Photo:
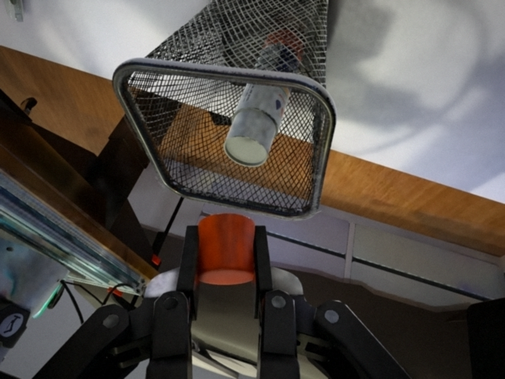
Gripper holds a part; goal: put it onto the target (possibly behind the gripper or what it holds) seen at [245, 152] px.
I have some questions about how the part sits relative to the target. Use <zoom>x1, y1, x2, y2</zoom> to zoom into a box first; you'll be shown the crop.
<zoom>120, 100, 360, 340</zoom>
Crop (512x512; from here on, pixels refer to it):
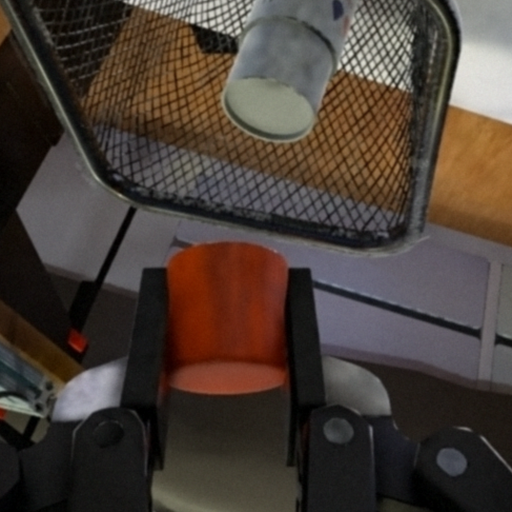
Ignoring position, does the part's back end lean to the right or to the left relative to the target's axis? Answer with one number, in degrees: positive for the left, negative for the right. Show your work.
Leading end at [228, 267]
20 mm back along its center line: [227, 354]
If it were straight, that would be at [198, 349]
The difference has a component of 28.3 px to the right
At about 4.73 px/mm, that's 28.3 / 4.73 = 6.0 mm
Its back end leans asin(6.0 / 20) = 17° that way, so its leading end points to the left
Final answer: -17
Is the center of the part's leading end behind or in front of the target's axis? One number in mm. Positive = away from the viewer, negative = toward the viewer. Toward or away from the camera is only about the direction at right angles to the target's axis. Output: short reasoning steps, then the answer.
Leading end at [228, 267], target at [267, 110]
Gap along the axis ≈ 38.5 mm
Pushed straight on, it lands at [273, 138]
Its miss has a component of 23.9 px away from the viewer
Scale that way ≈ 2.42 px/mm
Offset = 23.9 / 2.42 = 9.9 mm
Final answer: 9.9
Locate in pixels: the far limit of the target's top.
[257, 138]
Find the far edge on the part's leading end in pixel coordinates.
[219, 290]
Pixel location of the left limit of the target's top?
[221, 93]
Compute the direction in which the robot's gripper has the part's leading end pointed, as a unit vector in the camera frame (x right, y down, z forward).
[-0.03, -0.86, 0.51]
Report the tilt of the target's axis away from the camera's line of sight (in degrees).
52 degrees
